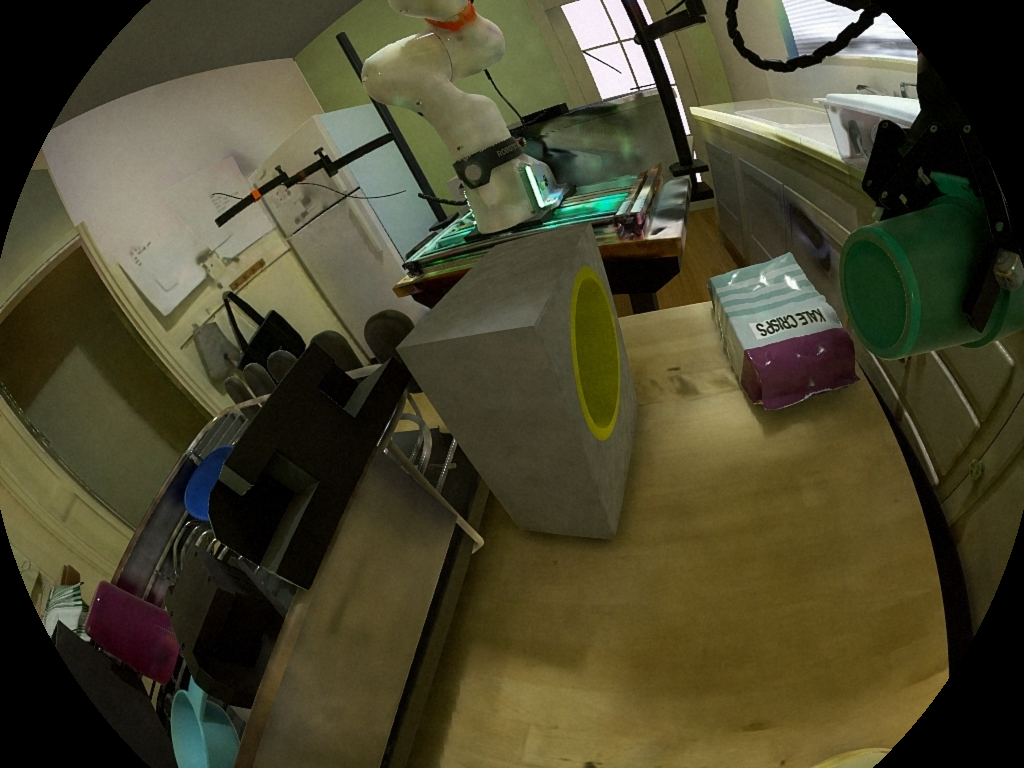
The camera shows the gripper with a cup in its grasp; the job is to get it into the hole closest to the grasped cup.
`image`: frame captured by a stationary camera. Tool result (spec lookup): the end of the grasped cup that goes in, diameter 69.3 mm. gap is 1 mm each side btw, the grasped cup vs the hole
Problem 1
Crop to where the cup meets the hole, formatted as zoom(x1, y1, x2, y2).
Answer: zoom(410, 10, 990, 590)
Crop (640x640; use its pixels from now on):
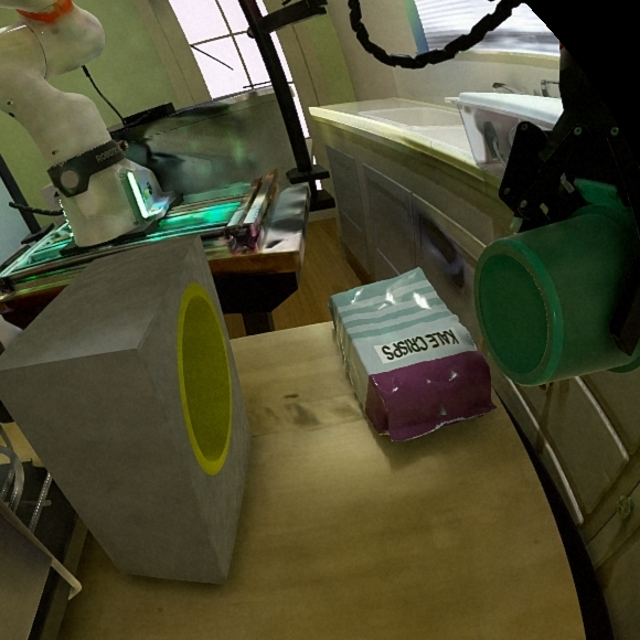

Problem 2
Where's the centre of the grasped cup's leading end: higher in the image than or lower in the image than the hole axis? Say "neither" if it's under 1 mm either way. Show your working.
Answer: Leading end at (509, 314), hole at (210, 378)
Gap along the axis ≈ 141.9 mm
Pushed straight in, it lands at (213, 339)
Its miss has a component of 38.1 px up in the image
Scale that way ≈ 2.27 px/mm
Offset = 38.1 / 2.27 = 16.8 mm
So: Higher

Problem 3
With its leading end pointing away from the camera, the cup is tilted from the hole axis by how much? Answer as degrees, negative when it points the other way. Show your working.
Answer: Leading end at (509, 314)
20 mm back along its center line: (538, 307)
If it were straight, that would be at (542, 313)
The difference has a component of 3.1 px farther from the camera
At about 1.01 px/mm, that's 3.1 / 1.01 = 3.1 mm
Its rear end leans asin(3.1 / 20) = 9° that way, so its leading end points closer to the camera
So: -9

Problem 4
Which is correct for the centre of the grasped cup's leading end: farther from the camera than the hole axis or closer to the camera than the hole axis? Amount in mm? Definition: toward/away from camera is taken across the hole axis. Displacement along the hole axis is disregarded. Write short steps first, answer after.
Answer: Leading end at (509, 314), hole at (210, 378)
Gap along the axis ≈ 141.9 mm
Pushed straight in, it lands at (213, 339)
Its miss has a component of 7.6 px farther from the camera
Scale that way ≈ 0.56 px/mm
Offset = 7.6 / 0.56 = 13.6 mm
So: 13.6 mm farther
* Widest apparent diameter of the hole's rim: 168 px
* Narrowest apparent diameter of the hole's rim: 44 px
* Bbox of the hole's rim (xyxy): [182, 295, 229, 462]
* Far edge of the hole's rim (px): (228, 373)
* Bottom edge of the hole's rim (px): (218, 459)
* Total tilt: 12 degrees
